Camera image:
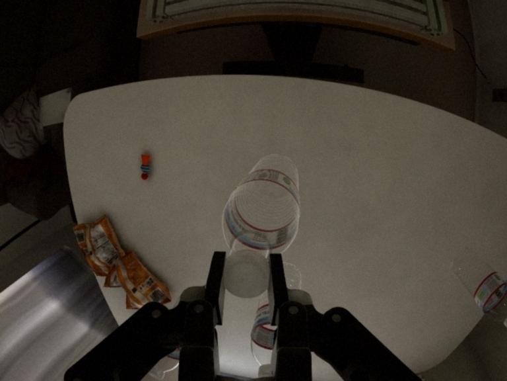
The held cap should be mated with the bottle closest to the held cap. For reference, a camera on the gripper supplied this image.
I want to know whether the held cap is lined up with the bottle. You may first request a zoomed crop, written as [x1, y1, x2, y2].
[200, 210, 300, 310]
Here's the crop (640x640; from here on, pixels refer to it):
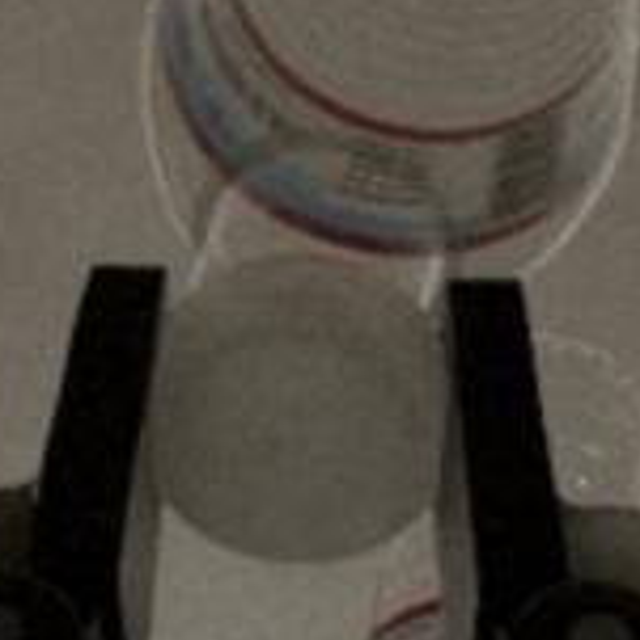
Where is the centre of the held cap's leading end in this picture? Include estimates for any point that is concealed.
[299, 387]
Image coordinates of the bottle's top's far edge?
[278, 394]
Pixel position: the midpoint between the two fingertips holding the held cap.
[300, 347]
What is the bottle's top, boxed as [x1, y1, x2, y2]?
[190, 210, 424, 399]
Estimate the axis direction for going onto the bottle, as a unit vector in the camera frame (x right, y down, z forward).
[0.16, -0.31, 0.94]
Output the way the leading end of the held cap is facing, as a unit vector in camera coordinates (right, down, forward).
[-0.03, -0.11, 0.99]
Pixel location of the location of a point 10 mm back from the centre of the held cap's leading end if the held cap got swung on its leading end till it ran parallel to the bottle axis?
[277, 456]
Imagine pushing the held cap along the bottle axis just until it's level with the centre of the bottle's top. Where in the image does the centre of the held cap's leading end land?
[308, 359]
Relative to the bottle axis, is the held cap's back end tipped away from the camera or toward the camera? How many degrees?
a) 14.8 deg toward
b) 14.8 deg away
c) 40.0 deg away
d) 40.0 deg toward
a
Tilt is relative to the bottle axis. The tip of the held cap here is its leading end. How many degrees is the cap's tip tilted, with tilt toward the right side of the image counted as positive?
-7.2°
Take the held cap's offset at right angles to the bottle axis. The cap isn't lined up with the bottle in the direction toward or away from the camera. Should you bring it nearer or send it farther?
Nearer
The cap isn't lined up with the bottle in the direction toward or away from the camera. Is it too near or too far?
Too far
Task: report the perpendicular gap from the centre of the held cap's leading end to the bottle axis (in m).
0.0060 m
